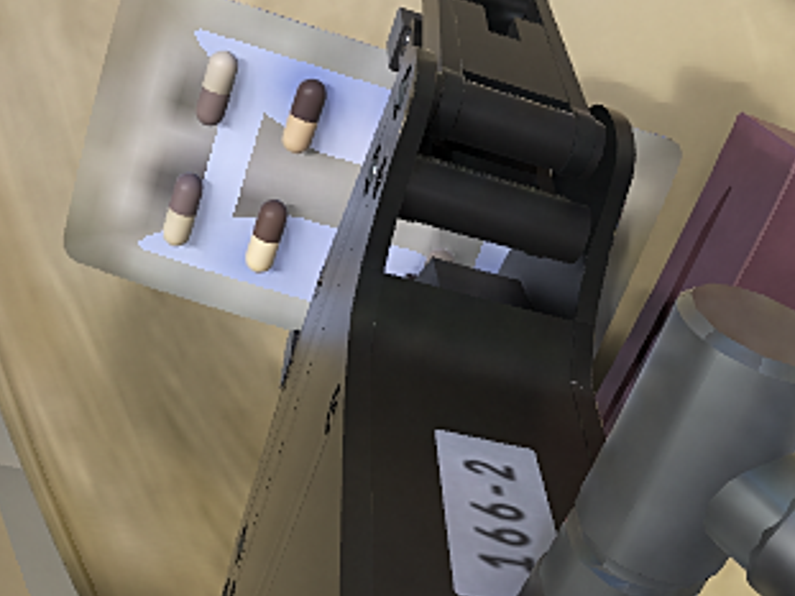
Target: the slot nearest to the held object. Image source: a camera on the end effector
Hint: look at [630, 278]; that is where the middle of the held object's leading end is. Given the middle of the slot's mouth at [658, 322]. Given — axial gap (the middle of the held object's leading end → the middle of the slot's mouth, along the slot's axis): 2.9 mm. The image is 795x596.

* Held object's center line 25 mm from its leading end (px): [514, 248]
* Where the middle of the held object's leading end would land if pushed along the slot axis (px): [642, 282]
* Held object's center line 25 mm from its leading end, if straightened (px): [519, 248]
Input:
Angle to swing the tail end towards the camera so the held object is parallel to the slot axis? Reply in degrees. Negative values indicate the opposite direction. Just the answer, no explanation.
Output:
7
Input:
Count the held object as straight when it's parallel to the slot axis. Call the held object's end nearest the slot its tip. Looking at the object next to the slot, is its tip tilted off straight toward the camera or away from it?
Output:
Its tip is tilted off toward the camera.
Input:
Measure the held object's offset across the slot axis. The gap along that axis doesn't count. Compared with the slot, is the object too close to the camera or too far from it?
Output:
Too far
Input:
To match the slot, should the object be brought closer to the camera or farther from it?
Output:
Closer
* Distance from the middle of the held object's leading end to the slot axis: 11.9 mm
